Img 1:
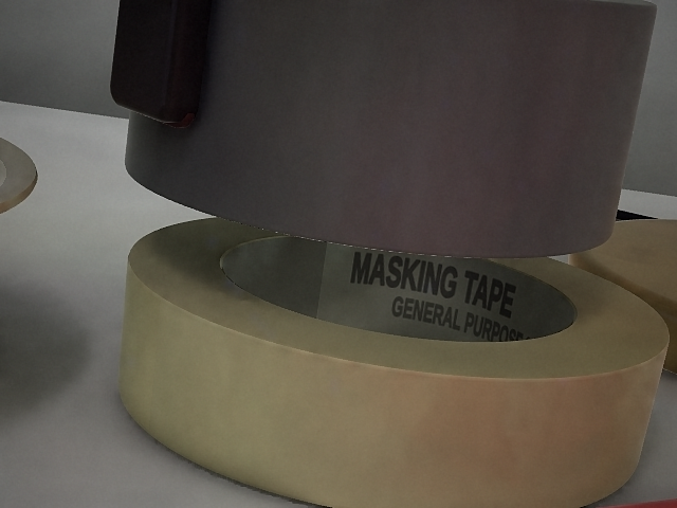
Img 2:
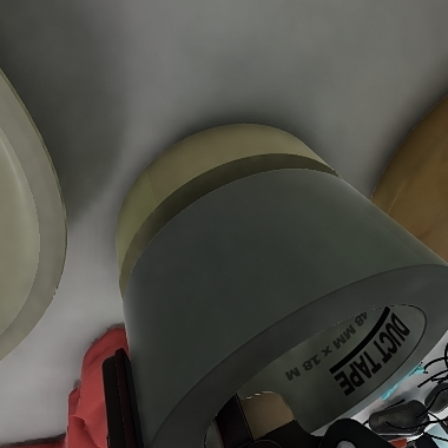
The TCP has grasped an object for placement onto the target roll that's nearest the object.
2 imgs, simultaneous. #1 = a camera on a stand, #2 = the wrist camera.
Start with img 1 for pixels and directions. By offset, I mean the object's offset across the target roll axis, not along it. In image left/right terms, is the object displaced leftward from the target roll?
Yes
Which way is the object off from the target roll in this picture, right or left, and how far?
Left, 8.8 mm
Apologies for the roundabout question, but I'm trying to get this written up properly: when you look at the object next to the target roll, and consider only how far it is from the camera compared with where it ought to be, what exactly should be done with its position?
Move it closer to the camera
